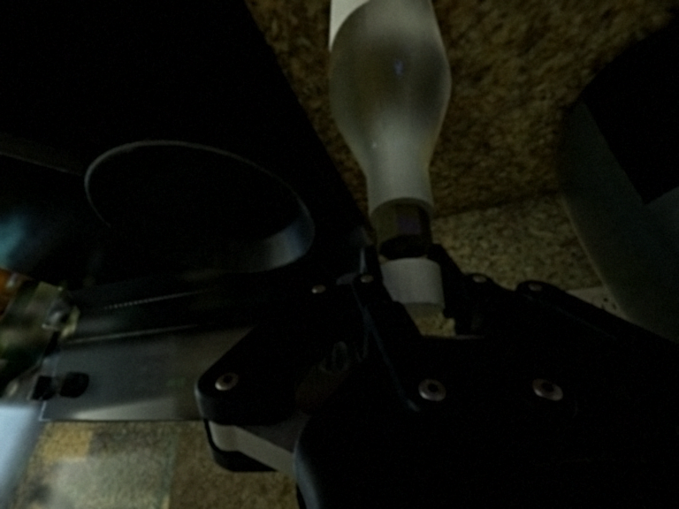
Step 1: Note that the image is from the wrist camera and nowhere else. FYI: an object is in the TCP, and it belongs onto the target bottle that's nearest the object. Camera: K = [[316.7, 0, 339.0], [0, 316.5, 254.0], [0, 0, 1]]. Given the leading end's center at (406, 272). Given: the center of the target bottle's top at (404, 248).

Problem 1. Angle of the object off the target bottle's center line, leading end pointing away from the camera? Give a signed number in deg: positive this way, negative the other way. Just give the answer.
-5
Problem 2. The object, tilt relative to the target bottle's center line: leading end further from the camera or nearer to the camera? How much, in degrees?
Nearer, 5°
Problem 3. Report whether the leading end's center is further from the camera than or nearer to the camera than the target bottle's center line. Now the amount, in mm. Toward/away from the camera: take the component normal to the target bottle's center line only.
Further, 11.3 mm
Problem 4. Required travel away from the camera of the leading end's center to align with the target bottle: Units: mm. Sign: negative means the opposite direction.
-11.3
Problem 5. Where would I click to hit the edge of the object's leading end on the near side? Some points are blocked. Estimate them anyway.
(404, 258)
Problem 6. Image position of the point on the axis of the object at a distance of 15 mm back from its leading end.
(409, 302)
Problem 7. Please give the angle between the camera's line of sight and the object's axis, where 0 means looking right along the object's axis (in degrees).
68°
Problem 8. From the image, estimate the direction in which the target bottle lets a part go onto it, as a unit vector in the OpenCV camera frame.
[0.01, -0.87, 0.50]
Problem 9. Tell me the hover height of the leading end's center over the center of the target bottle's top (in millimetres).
6.3 mm
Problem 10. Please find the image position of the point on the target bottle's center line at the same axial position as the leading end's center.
(406, 260)
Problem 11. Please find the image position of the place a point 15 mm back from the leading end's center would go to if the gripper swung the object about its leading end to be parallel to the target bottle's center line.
(409, 301)
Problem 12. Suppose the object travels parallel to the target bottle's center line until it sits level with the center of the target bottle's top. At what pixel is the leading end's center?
(405, 260)
